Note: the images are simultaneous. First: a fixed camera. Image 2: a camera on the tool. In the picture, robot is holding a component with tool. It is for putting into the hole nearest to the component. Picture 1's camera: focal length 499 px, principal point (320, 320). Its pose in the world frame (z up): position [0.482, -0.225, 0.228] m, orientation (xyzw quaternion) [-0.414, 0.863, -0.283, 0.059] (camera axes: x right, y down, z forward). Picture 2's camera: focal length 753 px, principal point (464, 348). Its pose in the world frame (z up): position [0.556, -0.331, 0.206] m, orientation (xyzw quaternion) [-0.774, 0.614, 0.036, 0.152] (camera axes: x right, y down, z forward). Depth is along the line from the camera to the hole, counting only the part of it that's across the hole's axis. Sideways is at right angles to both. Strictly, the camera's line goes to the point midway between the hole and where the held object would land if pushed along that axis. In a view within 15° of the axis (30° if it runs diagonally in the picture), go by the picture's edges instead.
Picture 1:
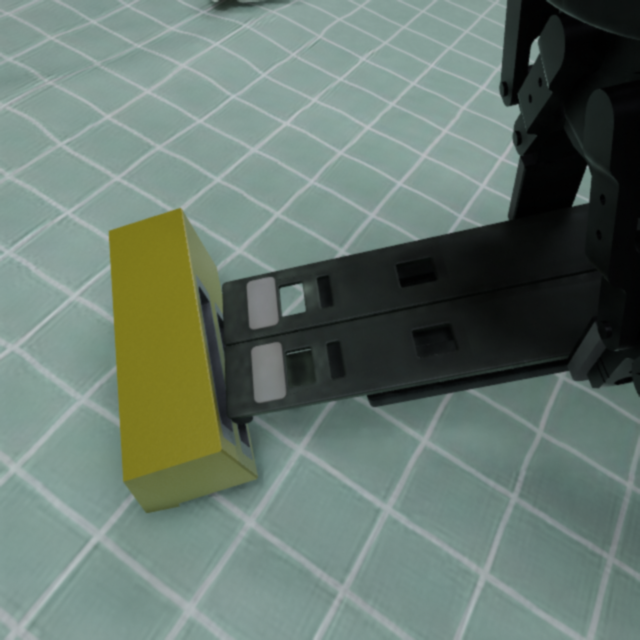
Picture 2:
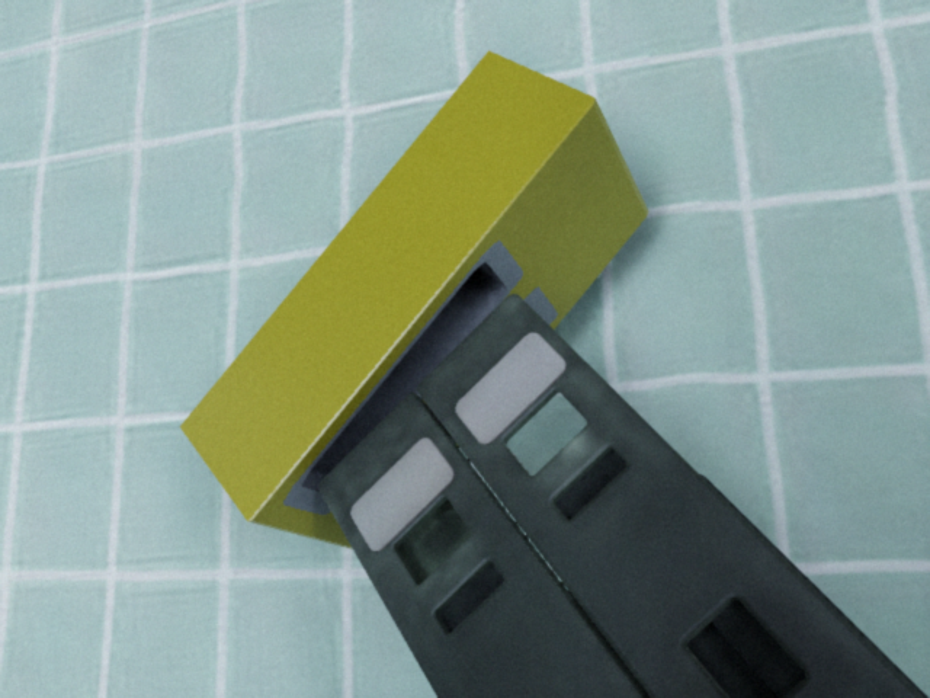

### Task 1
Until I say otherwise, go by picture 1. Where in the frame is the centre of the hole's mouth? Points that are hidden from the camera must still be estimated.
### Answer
(214, 355)

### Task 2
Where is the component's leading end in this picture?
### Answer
(228, 350)

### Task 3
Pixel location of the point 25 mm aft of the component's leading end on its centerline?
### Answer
(288, 338)

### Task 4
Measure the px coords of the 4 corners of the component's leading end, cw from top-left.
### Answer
(221, 282), (229, 294), (235, 425), (226, 418)

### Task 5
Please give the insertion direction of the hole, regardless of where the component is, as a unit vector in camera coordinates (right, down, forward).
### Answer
[-0.95, 0.30, 0.01]

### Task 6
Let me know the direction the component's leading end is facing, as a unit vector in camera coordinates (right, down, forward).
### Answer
[-0.97, 0.20, 0.10]

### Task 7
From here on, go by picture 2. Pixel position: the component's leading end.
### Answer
(424, 396)

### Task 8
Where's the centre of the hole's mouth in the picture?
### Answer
(407, 383)

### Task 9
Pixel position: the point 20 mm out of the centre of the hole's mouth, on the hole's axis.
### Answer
(464, 435)

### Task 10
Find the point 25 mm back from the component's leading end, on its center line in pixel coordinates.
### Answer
(486, 477)

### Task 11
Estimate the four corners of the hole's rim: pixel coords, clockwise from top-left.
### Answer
(483, 259), (509, 288), (337, 498), (298, 484)

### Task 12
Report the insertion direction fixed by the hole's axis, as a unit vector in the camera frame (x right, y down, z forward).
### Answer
[-0.63, -0.52, 0.58]

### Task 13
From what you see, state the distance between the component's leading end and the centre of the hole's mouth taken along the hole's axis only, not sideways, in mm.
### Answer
5.6

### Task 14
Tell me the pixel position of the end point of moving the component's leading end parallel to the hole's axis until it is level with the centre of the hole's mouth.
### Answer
(409, 382)

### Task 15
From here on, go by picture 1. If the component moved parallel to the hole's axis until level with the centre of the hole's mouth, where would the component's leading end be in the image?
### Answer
(214, 354)

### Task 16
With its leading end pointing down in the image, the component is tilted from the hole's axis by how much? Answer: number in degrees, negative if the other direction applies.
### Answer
-6

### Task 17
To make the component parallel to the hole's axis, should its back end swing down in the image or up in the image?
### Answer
up

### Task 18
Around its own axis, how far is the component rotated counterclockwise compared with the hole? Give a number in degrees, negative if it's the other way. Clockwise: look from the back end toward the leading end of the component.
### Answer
1

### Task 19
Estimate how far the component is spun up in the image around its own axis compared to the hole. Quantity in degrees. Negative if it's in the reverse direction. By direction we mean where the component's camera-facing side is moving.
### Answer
-1

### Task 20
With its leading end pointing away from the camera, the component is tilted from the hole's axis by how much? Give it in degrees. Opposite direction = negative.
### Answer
5
